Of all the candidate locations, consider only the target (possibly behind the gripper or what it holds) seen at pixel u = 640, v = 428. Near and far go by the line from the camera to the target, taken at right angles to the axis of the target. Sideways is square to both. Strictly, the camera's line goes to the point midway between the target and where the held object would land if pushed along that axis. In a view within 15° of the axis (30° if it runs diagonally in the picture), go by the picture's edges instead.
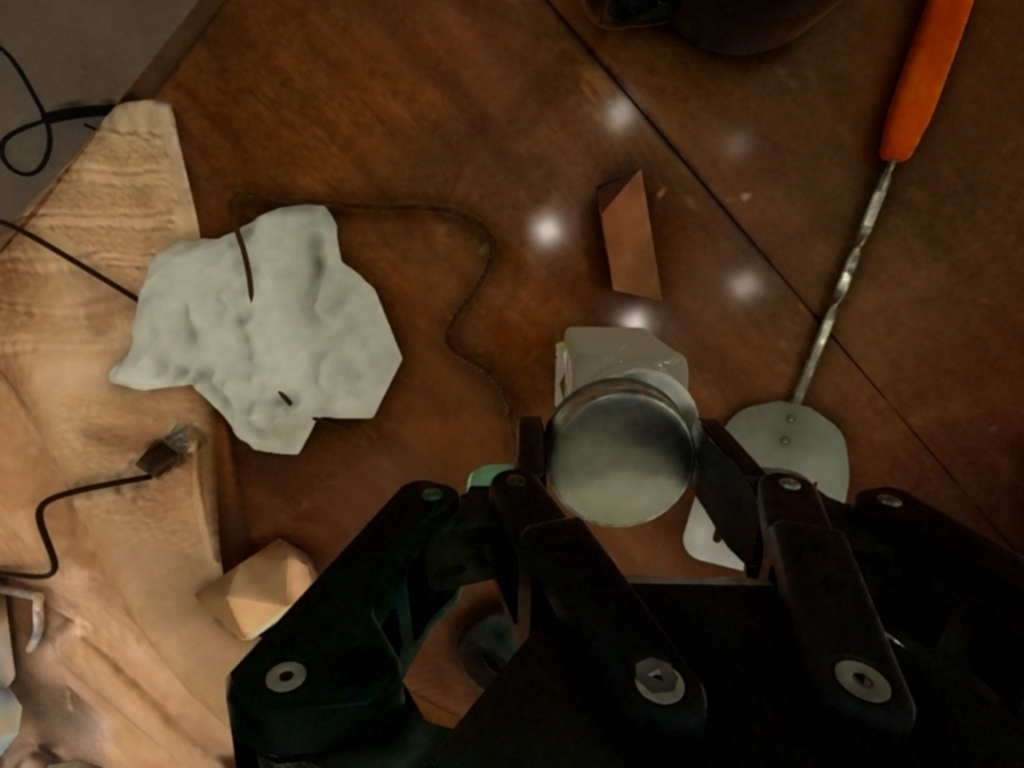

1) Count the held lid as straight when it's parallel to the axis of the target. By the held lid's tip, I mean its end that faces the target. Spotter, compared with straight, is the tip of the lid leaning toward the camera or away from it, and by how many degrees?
Toward the camera, 3°
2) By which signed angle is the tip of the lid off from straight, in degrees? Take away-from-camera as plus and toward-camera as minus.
-3°
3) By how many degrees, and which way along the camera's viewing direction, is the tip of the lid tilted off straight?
3° toward the camera
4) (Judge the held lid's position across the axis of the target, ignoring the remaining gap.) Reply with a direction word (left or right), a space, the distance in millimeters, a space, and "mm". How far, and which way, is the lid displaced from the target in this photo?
left 9.9 mm
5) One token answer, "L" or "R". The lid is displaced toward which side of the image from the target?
L
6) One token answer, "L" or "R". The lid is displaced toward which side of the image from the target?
L
